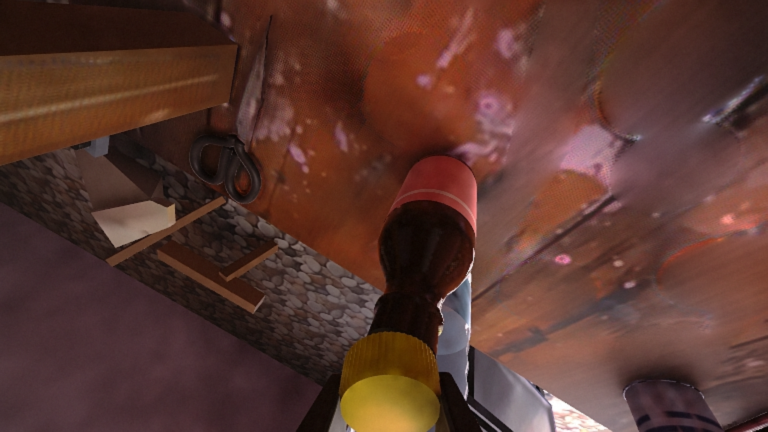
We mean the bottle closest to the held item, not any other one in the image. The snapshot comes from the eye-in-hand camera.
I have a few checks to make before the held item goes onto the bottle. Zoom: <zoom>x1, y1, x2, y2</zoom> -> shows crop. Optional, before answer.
<zoom>310, 292, 450, 432</zoom>
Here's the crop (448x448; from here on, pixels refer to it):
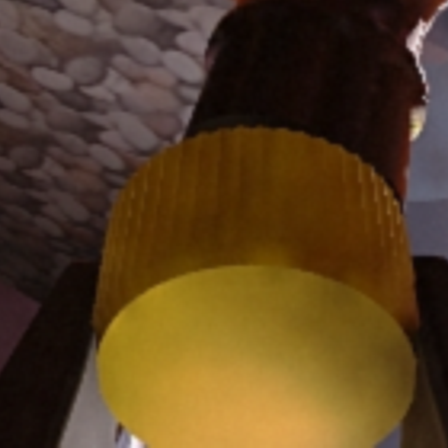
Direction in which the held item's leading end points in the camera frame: [0.03, -0.38, 0.93]
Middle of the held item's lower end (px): (256, 239)
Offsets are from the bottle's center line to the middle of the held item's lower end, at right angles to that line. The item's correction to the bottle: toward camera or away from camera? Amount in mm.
Toward camera, 1.6 mm.
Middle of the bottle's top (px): (286, 189)
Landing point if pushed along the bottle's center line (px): (269, 191)
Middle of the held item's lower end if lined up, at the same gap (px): (275, 237)
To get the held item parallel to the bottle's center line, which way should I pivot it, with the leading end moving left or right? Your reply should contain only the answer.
Right
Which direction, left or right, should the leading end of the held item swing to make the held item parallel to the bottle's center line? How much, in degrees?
Right, 13°
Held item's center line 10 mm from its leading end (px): (256, 334)
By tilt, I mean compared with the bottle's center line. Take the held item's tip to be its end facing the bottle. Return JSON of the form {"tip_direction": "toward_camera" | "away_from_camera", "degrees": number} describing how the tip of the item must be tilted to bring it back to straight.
{"tip_direction": "toward_camera", "degrees": 14}
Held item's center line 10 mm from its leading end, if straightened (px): (230, 341)
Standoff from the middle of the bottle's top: 5.3 mm
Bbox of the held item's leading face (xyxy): [108, 125, 405, 339]
